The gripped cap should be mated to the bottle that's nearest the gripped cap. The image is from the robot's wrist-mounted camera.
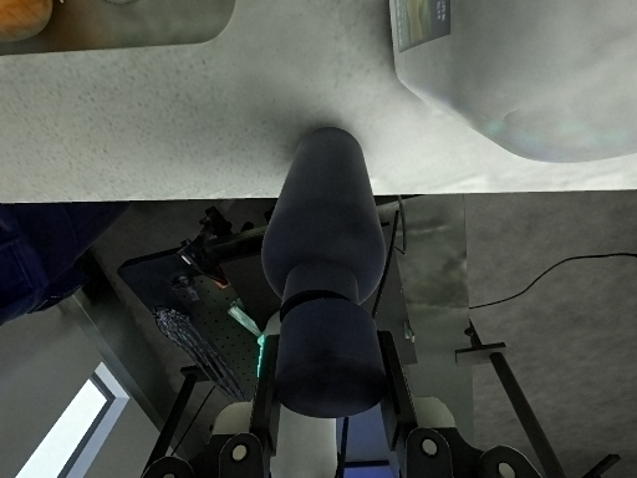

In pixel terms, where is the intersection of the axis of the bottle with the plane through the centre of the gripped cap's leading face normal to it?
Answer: [319, 326]
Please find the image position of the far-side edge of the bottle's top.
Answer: [318, 344]
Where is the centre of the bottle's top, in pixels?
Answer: [319, 319]
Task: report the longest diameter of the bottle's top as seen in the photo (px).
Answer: 81 px
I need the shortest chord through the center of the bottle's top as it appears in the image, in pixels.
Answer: 55 px
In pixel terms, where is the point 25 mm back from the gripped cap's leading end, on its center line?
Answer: [330, 385]
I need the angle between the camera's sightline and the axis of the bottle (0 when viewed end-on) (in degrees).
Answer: 49.1°
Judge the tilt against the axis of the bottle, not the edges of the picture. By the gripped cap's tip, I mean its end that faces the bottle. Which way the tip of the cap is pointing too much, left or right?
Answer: It points too much to the left.
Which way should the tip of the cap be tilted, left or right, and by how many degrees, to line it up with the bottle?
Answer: Right, 3.3 degrees
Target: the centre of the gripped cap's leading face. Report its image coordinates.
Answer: [328, 330]
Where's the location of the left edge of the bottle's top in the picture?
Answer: [278, 317]
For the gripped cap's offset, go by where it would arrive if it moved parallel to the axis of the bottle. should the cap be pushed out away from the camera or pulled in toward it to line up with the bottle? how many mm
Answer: pulled in toward the camera, 2.8 mm
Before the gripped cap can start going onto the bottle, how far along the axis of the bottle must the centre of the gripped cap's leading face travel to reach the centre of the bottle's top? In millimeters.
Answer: 3.8 mm
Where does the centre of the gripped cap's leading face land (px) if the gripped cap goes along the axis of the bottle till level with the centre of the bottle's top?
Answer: [328, 324]
